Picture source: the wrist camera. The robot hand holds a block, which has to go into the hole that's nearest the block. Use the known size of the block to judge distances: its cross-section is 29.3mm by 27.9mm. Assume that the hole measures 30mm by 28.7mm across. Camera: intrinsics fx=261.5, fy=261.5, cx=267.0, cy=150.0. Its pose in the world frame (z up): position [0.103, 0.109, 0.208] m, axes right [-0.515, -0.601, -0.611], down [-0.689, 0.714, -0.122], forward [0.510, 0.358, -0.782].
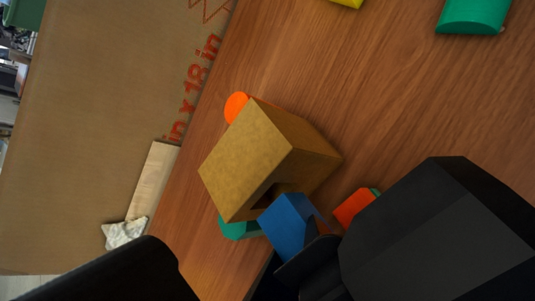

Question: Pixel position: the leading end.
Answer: (280,204)
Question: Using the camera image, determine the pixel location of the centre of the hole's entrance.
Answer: (274,196)
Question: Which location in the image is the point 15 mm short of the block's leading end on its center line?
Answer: (292,222)
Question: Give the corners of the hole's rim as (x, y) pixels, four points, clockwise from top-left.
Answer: (274,182), (298,183), (274,207), (249,209)
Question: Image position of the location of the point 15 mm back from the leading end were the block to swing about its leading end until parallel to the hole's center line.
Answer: (292,222)
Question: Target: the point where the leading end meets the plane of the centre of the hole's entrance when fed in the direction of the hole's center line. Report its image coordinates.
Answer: (273,195)
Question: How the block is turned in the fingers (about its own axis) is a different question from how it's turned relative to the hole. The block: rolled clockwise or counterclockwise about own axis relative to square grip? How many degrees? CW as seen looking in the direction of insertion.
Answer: 1 degree clockwise
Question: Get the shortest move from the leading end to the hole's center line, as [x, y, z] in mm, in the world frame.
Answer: [0.0, 0.9, -2.0]
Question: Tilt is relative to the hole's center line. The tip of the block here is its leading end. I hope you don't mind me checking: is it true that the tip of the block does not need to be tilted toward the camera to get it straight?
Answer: Yes
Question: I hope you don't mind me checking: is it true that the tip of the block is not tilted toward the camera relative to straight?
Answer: No
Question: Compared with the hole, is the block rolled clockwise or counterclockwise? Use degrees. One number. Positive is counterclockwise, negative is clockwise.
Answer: -3
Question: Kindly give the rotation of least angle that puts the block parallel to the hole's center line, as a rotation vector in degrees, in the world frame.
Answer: [0, 3, 0]
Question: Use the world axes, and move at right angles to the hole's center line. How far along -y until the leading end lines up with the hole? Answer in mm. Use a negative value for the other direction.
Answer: -0.9
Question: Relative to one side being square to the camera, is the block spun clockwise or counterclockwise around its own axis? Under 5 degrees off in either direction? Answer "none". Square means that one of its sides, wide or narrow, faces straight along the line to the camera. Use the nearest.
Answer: Counterclockwise
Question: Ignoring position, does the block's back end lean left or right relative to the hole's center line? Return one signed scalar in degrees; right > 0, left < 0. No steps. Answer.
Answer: 1
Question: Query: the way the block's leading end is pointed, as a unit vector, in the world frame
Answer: [1.00, -0.01, 0.05]
